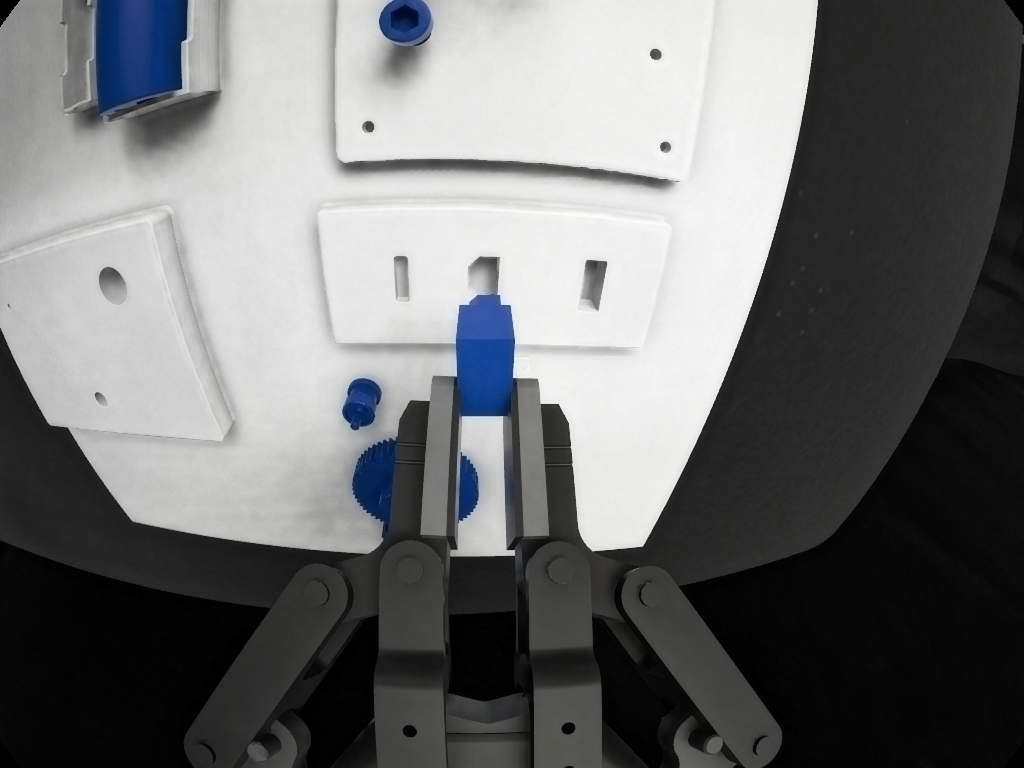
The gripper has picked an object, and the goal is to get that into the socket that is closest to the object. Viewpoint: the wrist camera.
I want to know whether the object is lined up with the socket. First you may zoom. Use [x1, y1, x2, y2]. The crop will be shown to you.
[390, 200, 590, 400]
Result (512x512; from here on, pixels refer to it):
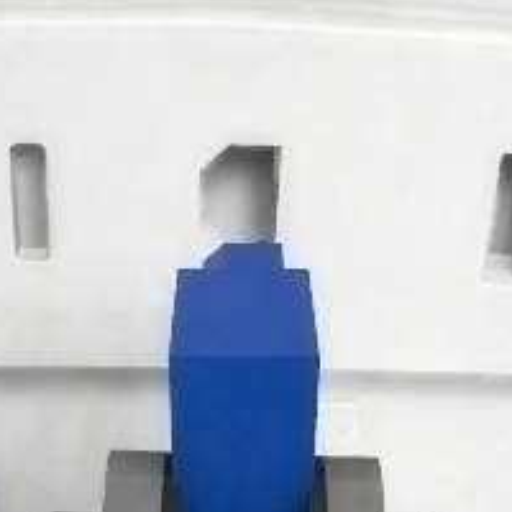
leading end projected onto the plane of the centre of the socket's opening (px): [236, 201]
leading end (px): [241, 313]
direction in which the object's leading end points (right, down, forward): [-0.06, -0.60, 0.80]
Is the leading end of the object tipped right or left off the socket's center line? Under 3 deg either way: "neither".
neither
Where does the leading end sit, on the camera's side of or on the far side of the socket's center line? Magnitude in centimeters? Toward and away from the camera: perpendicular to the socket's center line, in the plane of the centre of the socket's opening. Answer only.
camera's side, 0.16 cm
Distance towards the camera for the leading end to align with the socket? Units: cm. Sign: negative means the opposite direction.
-0.16
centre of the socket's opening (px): [237, 212]
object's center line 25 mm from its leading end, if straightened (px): [248, 454]
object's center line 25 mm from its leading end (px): [243, 452]
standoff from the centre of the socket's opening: 3.01 cm
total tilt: 1 deg
